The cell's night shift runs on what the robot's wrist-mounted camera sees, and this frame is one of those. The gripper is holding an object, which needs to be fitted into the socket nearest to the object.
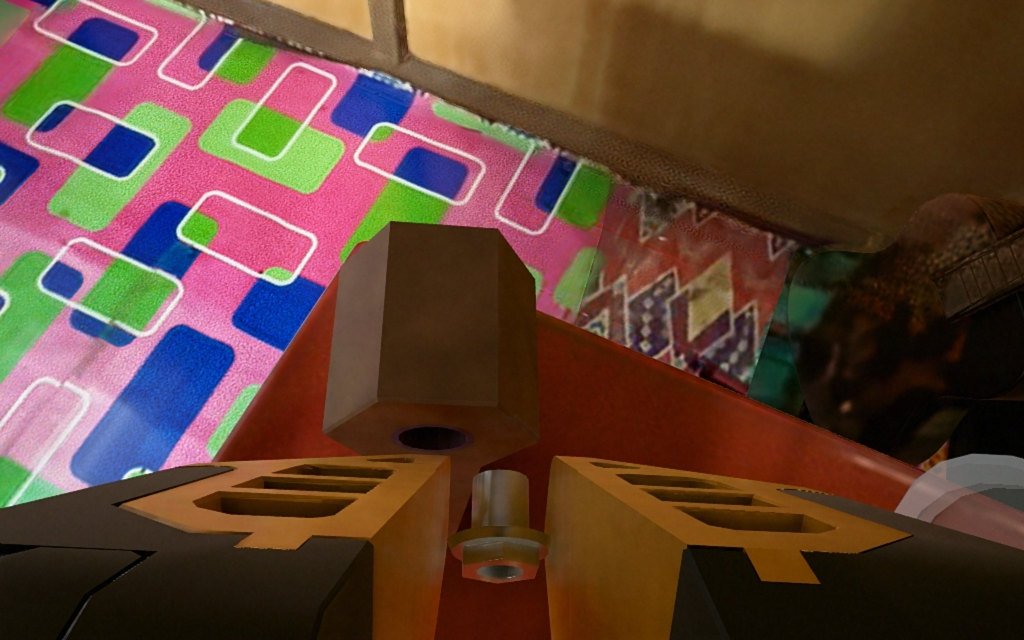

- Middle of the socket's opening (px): (432, 438)
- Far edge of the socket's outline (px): (433, 450)
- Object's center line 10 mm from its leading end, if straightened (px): (500, 552)
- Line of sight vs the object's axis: 68°
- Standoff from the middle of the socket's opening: 6 mm
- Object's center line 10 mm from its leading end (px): (500, 550)
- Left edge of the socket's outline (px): (397, 438)
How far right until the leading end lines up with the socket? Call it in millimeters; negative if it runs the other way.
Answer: -10
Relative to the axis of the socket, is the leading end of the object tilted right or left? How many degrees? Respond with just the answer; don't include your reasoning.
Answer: Right, 1°
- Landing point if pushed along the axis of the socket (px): (500, 439)
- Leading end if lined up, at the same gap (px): (431, 480)
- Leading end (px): (500, 480)
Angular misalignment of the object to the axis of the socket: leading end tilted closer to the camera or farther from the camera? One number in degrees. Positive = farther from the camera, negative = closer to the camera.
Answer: 5
